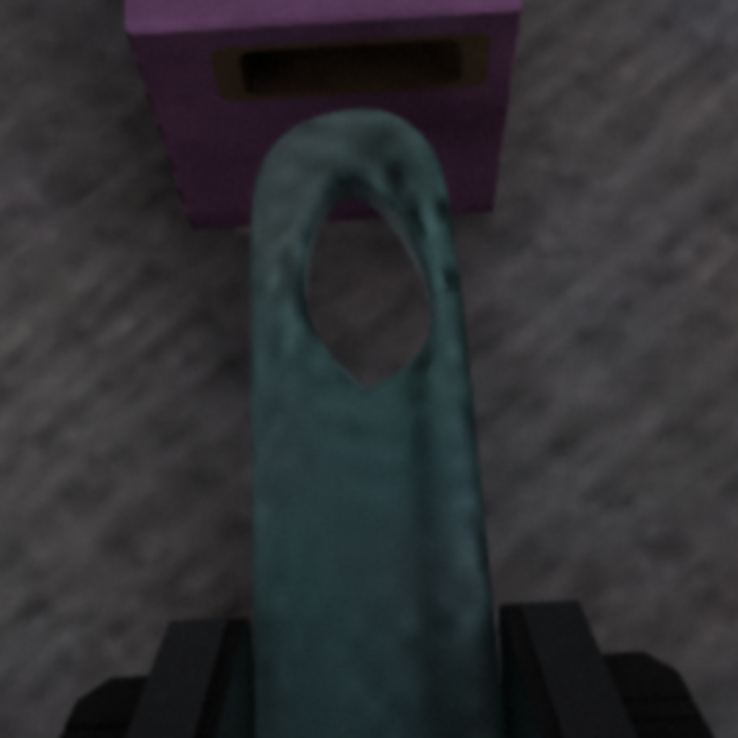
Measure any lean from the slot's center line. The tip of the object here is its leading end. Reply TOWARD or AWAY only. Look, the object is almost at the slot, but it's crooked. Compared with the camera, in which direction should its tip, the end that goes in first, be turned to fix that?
AWAY
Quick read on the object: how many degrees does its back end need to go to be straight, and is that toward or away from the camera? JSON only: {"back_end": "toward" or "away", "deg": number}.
{"back_end": "toward", "deg": 5.7}
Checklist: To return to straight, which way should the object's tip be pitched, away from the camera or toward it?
The tip should be pitched 5.7° away from the camera.
